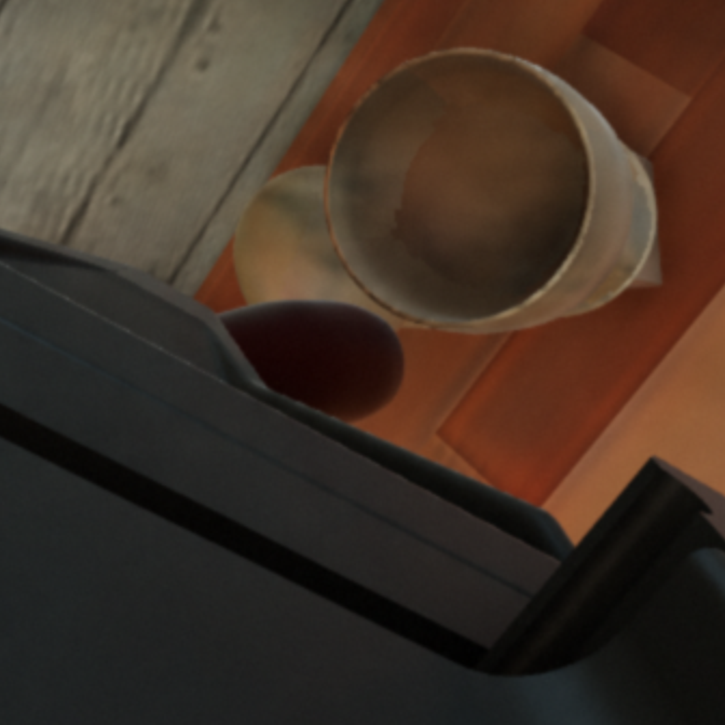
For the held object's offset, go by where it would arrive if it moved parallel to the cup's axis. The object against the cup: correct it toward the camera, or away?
toward the camera
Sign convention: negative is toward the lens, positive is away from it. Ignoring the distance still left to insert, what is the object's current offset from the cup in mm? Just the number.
6
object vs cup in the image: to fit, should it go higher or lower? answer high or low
high
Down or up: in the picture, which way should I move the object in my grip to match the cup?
up
